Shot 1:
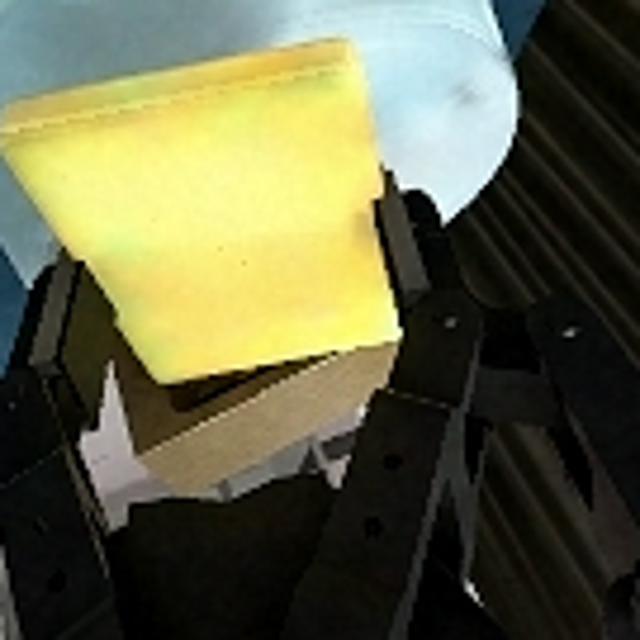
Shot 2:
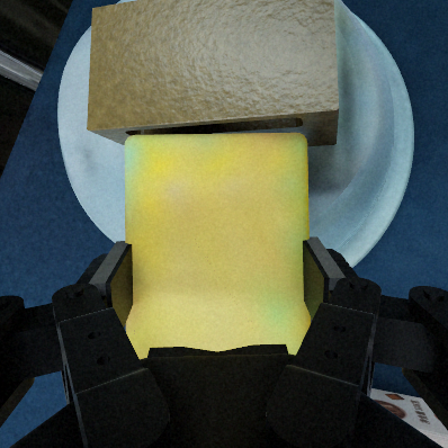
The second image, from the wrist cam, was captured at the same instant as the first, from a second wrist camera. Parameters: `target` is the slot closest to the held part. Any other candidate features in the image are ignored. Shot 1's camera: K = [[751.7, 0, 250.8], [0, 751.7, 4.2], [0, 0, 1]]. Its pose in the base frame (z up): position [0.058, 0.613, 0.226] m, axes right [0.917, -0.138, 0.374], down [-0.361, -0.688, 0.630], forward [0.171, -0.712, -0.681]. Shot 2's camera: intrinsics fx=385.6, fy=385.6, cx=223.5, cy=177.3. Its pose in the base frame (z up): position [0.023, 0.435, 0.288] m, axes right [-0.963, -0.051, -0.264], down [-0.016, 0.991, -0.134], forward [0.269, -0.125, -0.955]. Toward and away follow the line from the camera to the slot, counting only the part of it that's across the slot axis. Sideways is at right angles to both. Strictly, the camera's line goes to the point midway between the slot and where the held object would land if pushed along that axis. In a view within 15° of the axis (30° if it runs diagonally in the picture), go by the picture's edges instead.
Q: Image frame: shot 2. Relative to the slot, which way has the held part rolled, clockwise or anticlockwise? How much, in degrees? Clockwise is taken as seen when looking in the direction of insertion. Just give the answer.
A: 16° clockwise
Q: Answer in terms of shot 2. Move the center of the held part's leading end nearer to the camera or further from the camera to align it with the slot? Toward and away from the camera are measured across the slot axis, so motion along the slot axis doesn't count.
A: Further
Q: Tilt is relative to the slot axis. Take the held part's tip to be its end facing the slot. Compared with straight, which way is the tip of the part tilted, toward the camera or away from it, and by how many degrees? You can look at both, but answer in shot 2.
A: Toward the camera, 8°
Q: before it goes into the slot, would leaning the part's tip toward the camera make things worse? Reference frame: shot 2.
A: yes
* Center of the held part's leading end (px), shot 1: (278, 344)
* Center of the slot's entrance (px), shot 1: (286, 334)
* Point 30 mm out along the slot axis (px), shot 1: (267, 292)
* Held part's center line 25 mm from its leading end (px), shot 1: (259, 298)
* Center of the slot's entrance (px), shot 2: (211, 129)
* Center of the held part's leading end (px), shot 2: (216, 134)
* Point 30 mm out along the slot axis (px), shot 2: (211, 203)
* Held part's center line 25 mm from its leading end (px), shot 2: (217, 197)
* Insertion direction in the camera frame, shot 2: [-0.01, -0.99, 0.14]
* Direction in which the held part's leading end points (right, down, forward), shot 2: [-0.01, -1.00, 0.01]
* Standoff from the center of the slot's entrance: 3.0 mm
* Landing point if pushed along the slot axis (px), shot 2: (216, 126)
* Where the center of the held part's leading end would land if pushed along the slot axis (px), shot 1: (280, 348)
